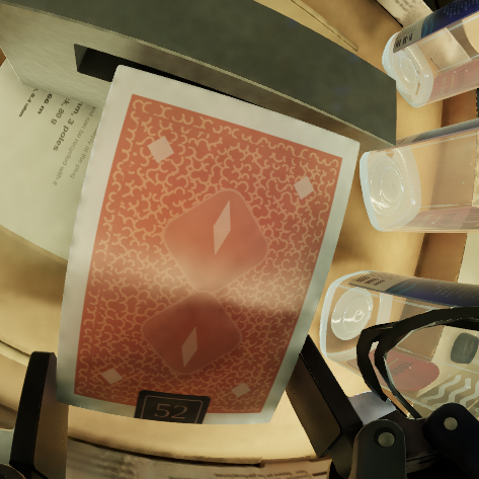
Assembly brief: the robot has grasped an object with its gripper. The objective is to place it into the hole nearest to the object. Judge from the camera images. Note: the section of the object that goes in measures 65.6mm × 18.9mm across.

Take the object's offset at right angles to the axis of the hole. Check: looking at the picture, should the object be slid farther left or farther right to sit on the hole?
Farther left
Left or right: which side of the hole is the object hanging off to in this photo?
right
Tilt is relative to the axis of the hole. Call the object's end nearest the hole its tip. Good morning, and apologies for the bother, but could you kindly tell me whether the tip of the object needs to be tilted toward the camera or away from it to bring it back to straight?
Away
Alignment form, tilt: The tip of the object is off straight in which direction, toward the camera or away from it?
The tip is off straight by 9° toward the camera.
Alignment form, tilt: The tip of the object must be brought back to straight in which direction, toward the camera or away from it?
The tip must be brought back 9° away from the camera.
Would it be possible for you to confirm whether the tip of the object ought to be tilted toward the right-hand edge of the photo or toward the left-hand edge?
It ought to be tilted toward the left-hand edge.
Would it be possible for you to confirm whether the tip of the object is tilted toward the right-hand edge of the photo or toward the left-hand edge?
It is tilted toward the right-hand edge.
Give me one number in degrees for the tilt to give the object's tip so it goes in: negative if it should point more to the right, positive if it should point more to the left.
+2°
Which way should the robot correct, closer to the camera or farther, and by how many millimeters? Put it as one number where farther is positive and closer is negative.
+8.9 mm
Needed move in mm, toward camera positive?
-8.9 mm
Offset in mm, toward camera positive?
8.9 mm
